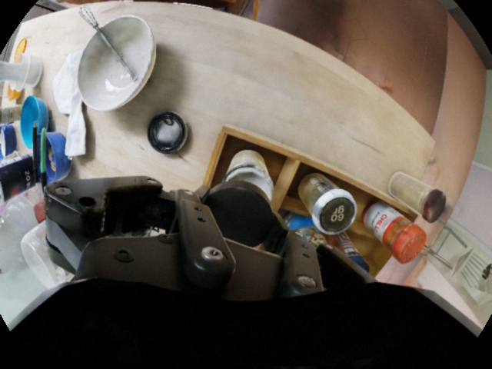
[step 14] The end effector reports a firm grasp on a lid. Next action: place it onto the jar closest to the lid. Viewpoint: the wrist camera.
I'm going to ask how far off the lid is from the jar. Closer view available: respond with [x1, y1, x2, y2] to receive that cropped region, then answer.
[180, 150, 300, 270]
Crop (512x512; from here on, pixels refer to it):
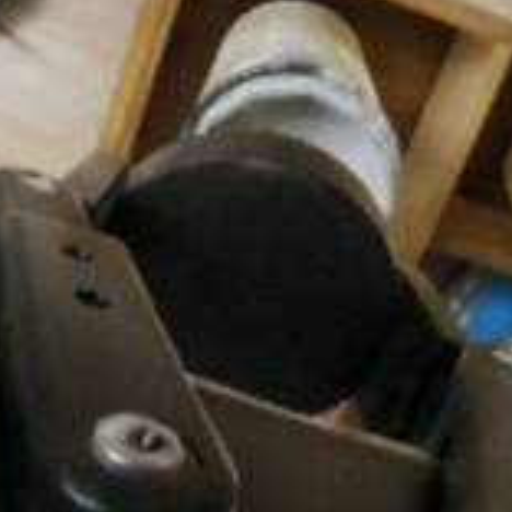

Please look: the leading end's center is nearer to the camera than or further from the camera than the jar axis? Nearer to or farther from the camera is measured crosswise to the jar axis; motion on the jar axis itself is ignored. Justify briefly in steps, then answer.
Leading end at x=244, y=271, jar at x=286, y=191
Gap along the axis ≈ 33.4 mm
Pushed straight on, it lands at x=253, y=194
Its miss has a component of 5.6 px further from the camera
Scale that way ≈ 4.55 px/mm
Offset = 5.6 / 4.55 = 1.2 mm
Answer: Further

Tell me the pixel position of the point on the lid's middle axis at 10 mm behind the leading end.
x=240, y=301

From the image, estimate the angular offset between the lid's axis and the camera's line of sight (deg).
29

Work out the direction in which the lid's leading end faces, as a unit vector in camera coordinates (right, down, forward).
[0.02, -0.34, 0.94]

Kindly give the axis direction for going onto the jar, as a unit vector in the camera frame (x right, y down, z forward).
[0.01, -0.33, 0.94]
